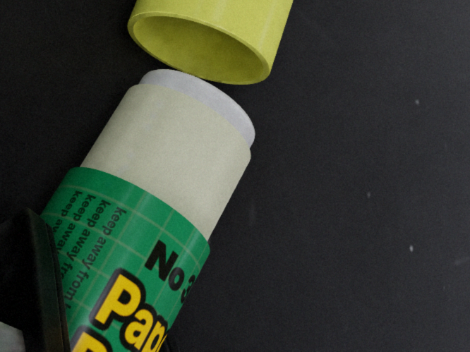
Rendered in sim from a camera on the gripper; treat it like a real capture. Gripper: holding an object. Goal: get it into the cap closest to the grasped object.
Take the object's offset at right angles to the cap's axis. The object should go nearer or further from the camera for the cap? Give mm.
Further, 2.5 mm.
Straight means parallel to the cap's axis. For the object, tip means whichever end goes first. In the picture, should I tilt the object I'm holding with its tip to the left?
Yes
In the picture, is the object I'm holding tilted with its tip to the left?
No
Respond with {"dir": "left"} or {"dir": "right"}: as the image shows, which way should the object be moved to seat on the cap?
{"dir": "left"}
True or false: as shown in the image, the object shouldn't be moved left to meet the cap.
False
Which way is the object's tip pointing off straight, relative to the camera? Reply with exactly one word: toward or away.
away
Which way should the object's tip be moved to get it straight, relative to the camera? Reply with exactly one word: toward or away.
toward
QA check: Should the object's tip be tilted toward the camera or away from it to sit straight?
The tip should be tilted 6.6° toward the camera.
